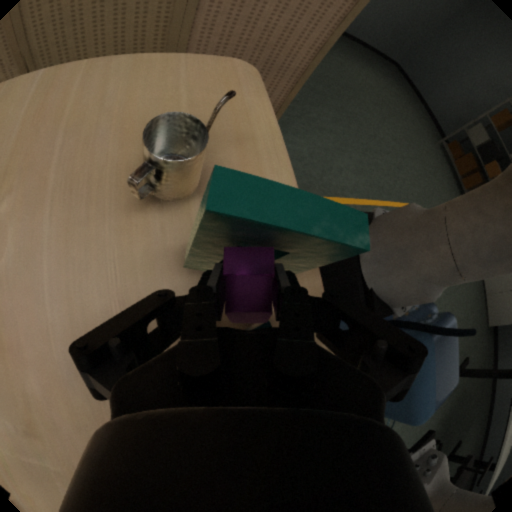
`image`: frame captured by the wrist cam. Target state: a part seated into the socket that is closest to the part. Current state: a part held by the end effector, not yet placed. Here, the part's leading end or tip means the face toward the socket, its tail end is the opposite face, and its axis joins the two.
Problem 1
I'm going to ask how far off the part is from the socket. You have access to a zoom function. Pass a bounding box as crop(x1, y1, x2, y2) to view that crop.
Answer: crop(210, 170, 370, 330)
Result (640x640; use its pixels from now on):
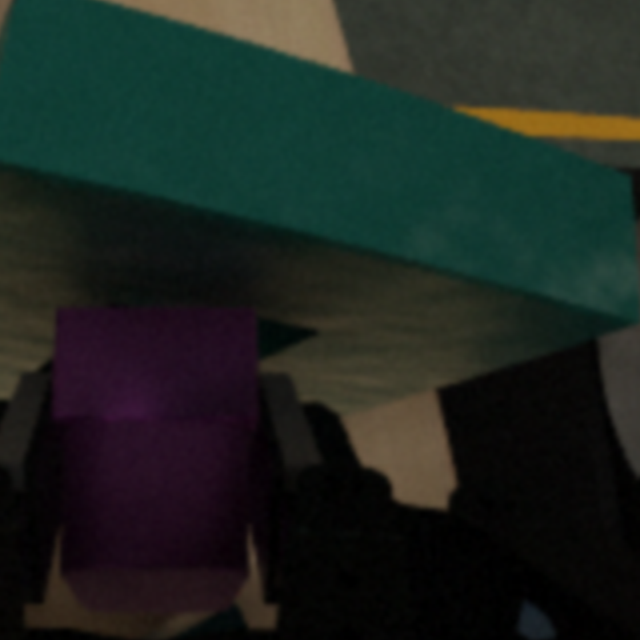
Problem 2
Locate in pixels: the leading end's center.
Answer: (156, 378)
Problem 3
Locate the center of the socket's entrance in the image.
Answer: (159, 354)
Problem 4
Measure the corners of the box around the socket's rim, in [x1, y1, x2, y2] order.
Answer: [35, 290, 323, 397]
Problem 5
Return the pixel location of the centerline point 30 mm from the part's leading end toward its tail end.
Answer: (155, 542)
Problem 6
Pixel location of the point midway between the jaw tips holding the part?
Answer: (155, 442)
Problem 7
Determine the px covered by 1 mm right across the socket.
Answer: 5.1
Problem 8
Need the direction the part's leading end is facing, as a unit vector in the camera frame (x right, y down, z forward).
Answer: [-0.01, -0.93, 0.38]
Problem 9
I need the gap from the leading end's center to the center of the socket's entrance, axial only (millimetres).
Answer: 8 mm
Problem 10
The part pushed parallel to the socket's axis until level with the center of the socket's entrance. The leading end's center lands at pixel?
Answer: (160, 337)
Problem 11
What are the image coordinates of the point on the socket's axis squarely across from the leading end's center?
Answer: (155, 393)
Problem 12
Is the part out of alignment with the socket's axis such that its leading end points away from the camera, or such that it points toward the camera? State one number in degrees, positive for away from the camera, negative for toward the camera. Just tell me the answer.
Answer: 7
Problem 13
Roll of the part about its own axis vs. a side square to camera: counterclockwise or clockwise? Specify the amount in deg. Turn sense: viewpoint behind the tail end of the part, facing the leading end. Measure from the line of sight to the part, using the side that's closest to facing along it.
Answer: 0°
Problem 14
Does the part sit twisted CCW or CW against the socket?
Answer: It sits twisted 20° CCW.
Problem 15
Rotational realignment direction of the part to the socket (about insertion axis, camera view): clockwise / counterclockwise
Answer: clockwise
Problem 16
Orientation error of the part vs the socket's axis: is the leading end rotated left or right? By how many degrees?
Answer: left, 5°
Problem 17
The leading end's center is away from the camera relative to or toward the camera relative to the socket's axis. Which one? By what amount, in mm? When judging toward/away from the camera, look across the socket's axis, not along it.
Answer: Unclear from this view: somewhere between 23 mm toward and 10 mm toward. A closer look or another angle would help.
